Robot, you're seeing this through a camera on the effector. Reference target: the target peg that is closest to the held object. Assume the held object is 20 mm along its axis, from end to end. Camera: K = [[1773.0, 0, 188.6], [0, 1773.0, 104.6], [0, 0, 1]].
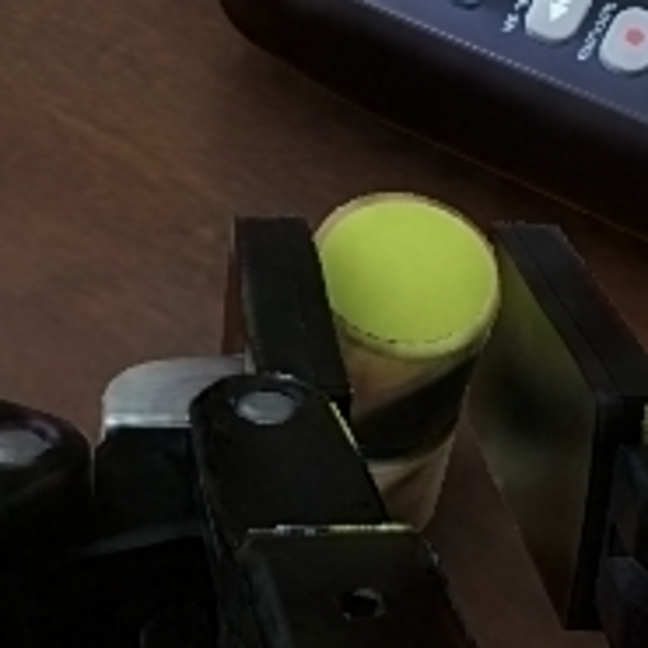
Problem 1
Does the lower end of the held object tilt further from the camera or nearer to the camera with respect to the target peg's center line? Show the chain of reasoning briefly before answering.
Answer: If it were straight, the held object would be seen about 36° from end-on
It's seen about 31° from end-on
Its top leans 36 - 31 = 5° nearer to the camera, so its lower end points further from the camera
So: further
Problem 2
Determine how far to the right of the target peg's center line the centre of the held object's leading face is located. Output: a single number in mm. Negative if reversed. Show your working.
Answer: Lower end at x=374, y=370, target peg at x=374, y=384
Gap along the axis ≈ 1.7 mm
Pushed straight on, it lands at x=372, y=380
Its miss has a component of 3.5 px to the left
Scale that way ≈ 9.86 px/mm
Offset = 3.5 / 9.86 = 0.4 mm
So: -0.4
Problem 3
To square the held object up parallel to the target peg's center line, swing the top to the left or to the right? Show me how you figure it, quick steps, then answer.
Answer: Lower end at x=374, y=370
10 mm back along its center line: x=390, y=320
If it were straight, that would be at x=385, y=310
The difference has a component of 6.2 px to the right
At about 10.35 px/mm, that's 6.2 / 10.35 = 0.6 mm
Its top leans asin(0.6 / 10) = 3° that way, so its lower end points to the left
So: left
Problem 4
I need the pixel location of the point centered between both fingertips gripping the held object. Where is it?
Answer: x=387, y=314
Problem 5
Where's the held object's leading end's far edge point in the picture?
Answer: x=389, y=295
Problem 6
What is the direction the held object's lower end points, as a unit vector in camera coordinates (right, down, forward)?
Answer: [-0.07, 0.61, 0.79]
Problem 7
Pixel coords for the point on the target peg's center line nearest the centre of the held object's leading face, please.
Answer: x=376, y=374
